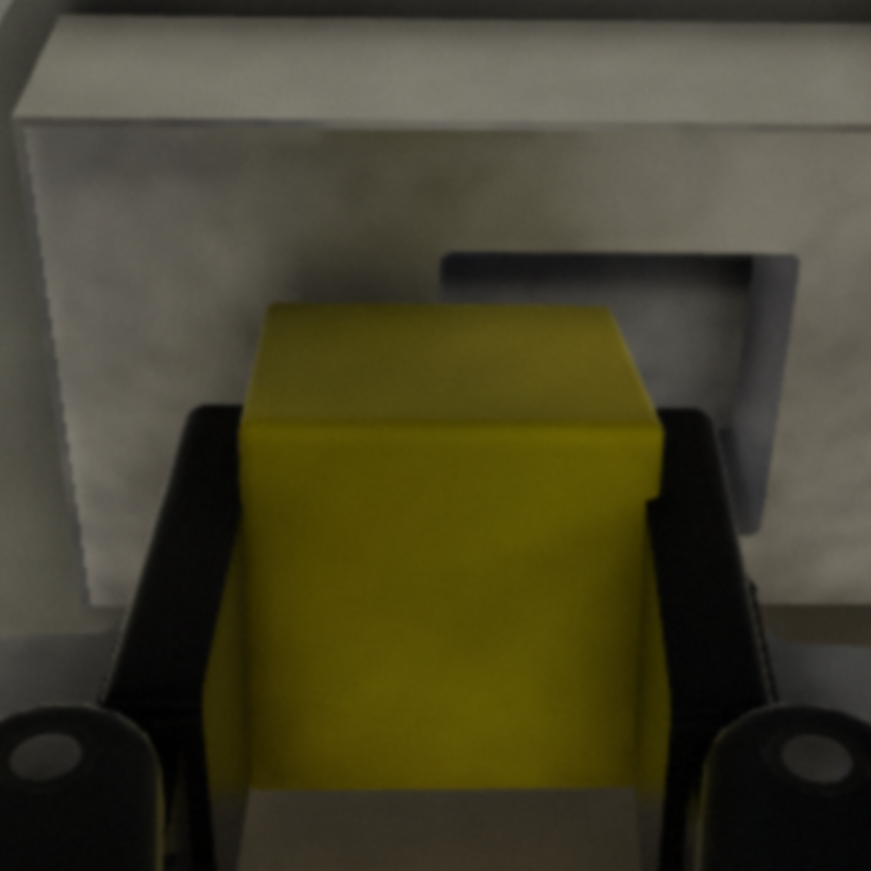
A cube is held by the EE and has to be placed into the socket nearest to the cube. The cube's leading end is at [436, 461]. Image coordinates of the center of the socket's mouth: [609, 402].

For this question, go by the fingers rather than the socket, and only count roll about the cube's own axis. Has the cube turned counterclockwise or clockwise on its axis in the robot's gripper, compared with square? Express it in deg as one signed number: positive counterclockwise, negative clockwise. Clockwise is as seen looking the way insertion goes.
-0.5
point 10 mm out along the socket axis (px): [620, 467]

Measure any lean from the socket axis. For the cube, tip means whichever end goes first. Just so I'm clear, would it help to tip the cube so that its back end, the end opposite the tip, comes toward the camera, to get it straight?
No

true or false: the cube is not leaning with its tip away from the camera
false
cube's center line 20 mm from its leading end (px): [444, 557]
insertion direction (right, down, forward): [-0.03, -0.56, 0.83]
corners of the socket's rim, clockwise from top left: [440, 251], [801, 253], [759, 535], [436, 536]
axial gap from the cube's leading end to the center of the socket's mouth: 0.60 cm
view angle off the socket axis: 35.0 deg
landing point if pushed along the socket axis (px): [435, 423]
